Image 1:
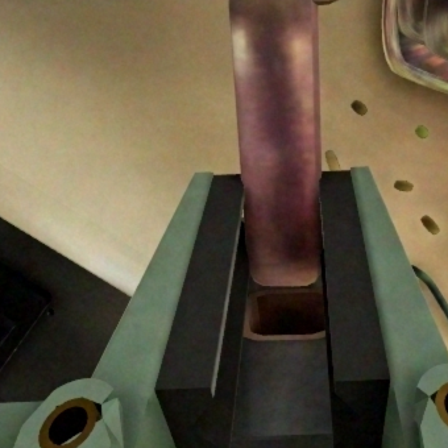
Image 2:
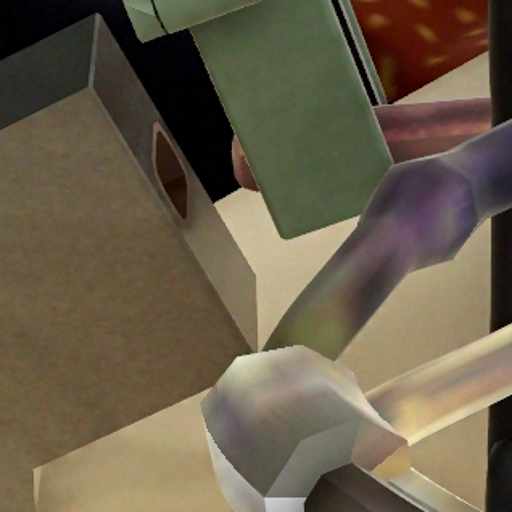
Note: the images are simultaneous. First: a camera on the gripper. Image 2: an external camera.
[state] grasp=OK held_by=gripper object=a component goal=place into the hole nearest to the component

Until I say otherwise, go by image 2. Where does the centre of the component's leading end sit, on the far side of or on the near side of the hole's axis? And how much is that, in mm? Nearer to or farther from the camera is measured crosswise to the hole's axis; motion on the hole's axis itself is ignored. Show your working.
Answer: Image 2: leading end at x=232, y=157, hole at x=171, y=174
Image 1: leading end at x=289, y=281, hole at x=290, y=313
Let g be the gap along the axis, d the offset away from image 2's camera, and s the offset downward in image 2
s ≈ 1.9 mm
In image 2 it looks 11.1 mm out along the axis: 0.98 g + 0.22 d = 11.1
In image 1 it looks 0.1 mm across the axis (right is positive): -0.9 d + 0.43 s = 0.1
Solving: g = 11.1 mm, d = 0.8 mm
So: Far side, 0.8 mm
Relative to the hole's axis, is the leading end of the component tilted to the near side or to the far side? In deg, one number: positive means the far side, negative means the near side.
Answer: -11
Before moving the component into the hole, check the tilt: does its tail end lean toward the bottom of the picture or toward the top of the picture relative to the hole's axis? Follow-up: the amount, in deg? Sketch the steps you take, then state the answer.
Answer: Leading end at x=232, y=157
30 mm back along its center line: x=399, y=141
If it were straight, that would be at x=382, y=84
The difference has a component of 58.9 px toward the bottom of the picture
At about 5.62 px/mm, that's 58.9 / 5.62 = 10.5 mm
Its tail end leans asin(10.5 / 30) = 20° that way, so its leading end points toward the top of the picture
So: Down, 20°
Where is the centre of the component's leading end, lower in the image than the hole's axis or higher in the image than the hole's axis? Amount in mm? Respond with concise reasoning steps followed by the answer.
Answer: Leading end at x=232, y=157, hole at x=171, y=174
Gap along the axis ≈ 11.2 mm
Pushed straight in, it lands at x=177, y=183
Its miss has a component of 10.8 px toward the bottom of the picture
Scale that way ≈ 5.55 px/mm
Offset = 10.8 / 5.55 = 1.9 mm
So: Lower, 1.9 mm
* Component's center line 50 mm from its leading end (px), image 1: x=277, y=79
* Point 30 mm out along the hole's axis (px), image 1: x=286, y=239
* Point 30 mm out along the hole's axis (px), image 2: x=320, y=102
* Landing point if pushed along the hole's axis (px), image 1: x=290, y=305
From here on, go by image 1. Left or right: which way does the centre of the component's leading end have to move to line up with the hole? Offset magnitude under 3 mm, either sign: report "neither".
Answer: neither
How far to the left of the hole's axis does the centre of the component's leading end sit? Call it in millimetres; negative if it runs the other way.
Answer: -0.1
